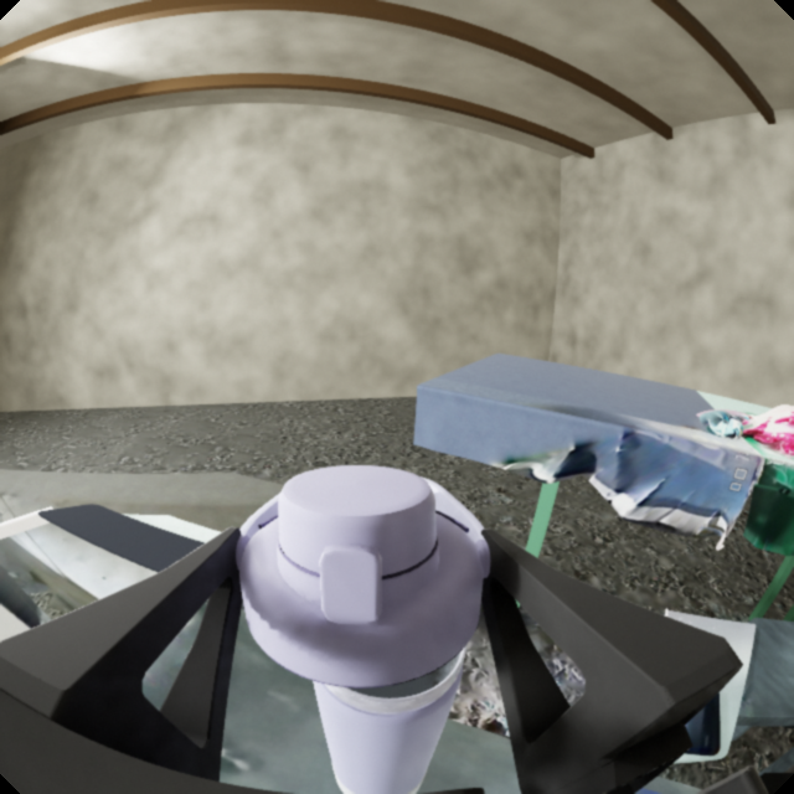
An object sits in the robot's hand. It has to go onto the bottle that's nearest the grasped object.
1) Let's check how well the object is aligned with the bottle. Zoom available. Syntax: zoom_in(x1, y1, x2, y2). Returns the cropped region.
zoom_in(110, 344, 560, 794)
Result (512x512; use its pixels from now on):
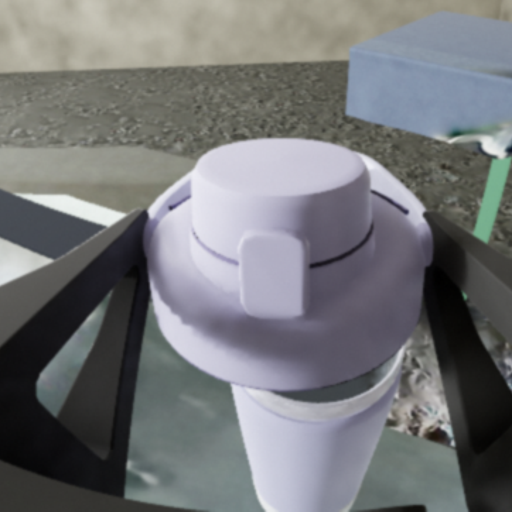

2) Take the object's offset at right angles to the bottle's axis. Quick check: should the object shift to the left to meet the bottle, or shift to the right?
It should shift to the right.

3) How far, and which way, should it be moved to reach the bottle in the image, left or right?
9 mm right

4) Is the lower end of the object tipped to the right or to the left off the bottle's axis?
Right

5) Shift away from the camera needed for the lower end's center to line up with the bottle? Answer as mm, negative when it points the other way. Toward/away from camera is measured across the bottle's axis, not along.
19

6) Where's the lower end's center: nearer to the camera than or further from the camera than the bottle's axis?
Nearer

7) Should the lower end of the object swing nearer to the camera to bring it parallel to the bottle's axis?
No

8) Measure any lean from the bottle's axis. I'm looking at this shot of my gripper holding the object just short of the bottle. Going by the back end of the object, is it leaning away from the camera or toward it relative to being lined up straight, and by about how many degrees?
Away from the camera, 10°

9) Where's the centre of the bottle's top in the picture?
(317, 332)

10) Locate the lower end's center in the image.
(287, 297)

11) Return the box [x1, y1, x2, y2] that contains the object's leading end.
[157, 235, 418, 393]

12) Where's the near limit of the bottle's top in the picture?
(317, 407)

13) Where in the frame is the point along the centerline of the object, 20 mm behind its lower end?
(285, 235)

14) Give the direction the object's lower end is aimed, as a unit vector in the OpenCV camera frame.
[-0.01, 0.99, 0.11]

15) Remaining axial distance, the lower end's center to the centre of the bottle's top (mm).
41 mm

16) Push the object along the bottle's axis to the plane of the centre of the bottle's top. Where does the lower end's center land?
(288, 374)

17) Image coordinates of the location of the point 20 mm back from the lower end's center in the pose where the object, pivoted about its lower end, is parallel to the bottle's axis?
(287, 243)
